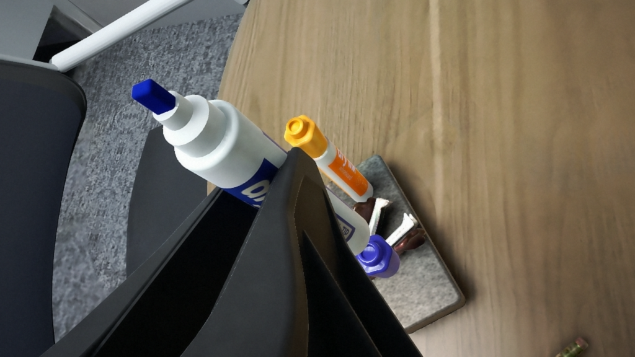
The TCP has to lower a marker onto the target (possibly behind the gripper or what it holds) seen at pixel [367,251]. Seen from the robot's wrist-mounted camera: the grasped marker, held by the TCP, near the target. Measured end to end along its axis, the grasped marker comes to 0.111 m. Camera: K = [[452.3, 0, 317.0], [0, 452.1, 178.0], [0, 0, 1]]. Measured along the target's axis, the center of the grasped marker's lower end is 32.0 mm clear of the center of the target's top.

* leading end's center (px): [349, 235]
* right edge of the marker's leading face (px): [370, 233]
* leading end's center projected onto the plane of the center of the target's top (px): [373, 251]
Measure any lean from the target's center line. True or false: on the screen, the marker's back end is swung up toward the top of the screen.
True
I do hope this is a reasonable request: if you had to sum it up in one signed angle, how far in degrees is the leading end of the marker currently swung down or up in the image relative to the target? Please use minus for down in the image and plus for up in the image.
-1.6°
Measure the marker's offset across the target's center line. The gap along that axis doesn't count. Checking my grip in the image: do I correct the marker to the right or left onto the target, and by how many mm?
Left, 3 mm
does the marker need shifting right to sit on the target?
no
